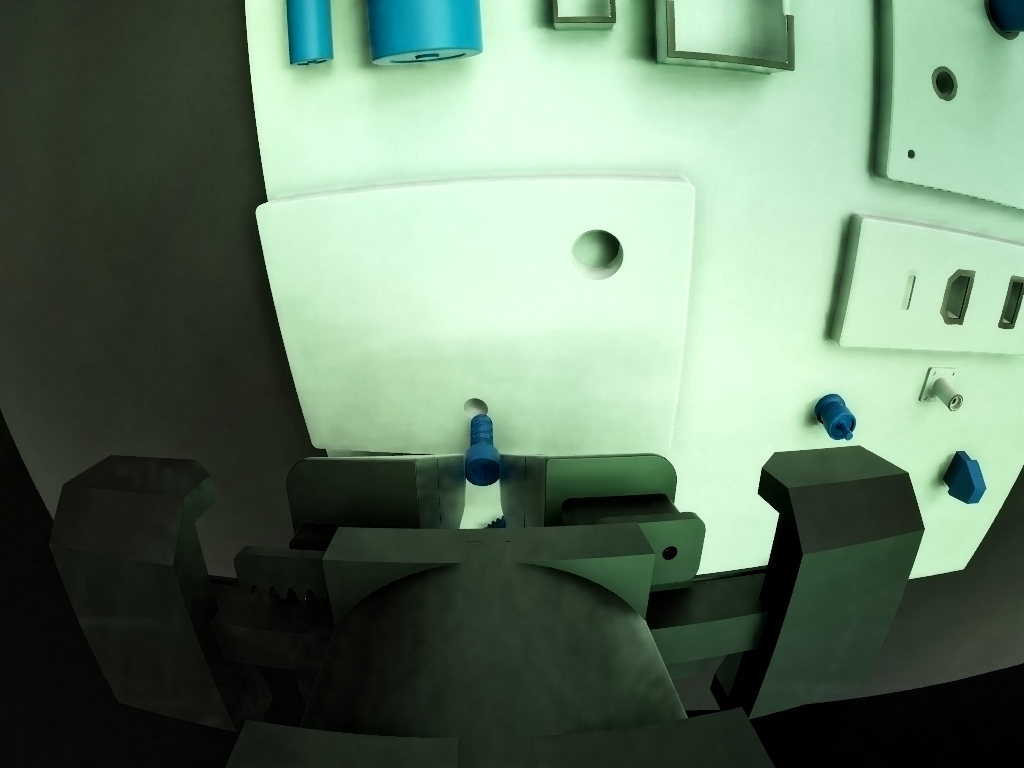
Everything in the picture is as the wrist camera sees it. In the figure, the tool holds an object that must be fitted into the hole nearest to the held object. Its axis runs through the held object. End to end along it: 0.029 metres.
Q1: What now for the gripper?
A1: Tilt the object's rear end 10° to the left, pivoting on its leading end. Shift the object 4 mm to the left and 4 mm nearer to the camera. Then slide it straight in.
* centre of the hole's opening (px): x=475, y=408
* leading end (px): x=481, y=423
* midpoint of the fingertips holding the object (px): x=485, y=464
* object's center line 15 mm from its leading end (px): x=482, y=447
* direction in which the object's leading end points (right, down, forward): [-0.06, -0.51, 0.86]
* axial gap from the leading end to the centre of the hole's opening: 3 mm
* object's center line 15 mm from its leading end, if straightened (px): x=475, y=446
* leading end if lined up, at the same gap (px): x=474, y=412
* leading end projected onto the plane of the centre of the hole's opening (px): x=482, y=419
